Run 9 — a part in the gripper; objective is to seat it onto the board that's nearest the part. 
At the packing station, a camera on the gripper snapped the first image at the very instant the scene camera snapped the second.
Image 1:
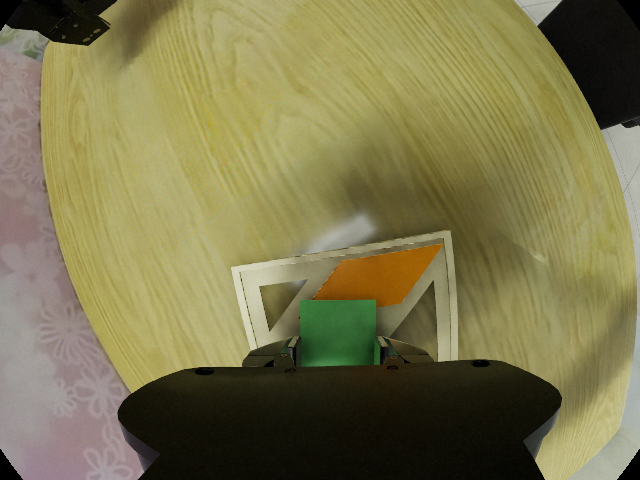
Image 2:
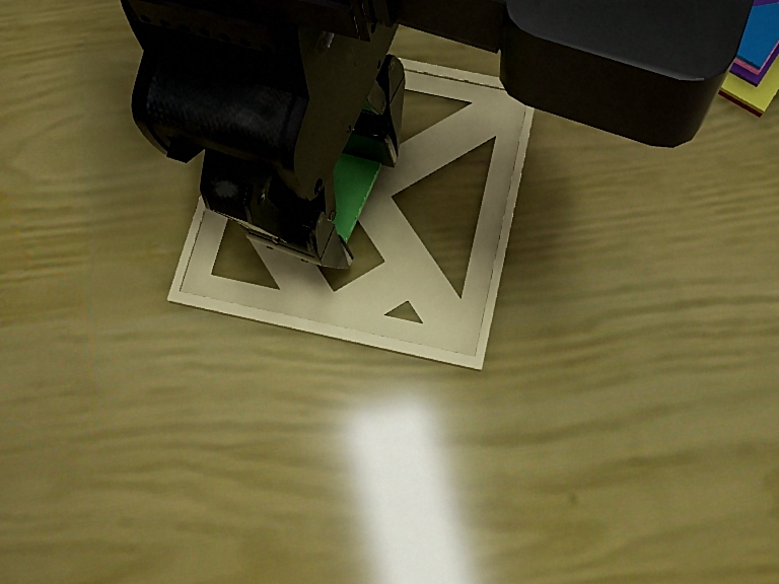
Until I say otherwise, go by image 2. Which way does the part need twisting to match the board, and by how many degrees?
Counterclockwise, 9°
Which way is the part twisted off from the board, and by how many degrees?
Clockwise, 9°
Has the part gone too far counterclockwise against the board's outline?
No
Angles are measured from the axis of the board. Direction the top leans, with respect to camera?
Away from the camera.
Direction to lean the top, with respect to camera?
Toward the camera.
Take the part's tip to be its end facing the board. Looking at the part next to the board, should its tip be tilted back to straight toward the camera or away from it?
Its tip should be tilted back away from the camera.
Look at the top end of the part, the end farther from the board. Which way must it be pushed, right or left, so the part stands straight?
Right
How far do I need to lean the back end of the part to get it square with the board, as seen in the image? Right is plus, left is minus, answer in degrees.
9°
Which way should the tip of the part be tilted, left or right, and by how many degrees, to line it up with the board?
Left, 9 degrees
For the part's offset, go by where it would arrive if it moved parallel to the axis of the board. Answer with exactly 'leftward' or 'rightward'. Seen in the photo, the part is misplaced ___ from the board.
leftward
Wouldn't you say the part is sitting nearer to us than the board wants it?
Yes
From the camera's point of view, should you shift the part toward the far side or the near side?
The far side
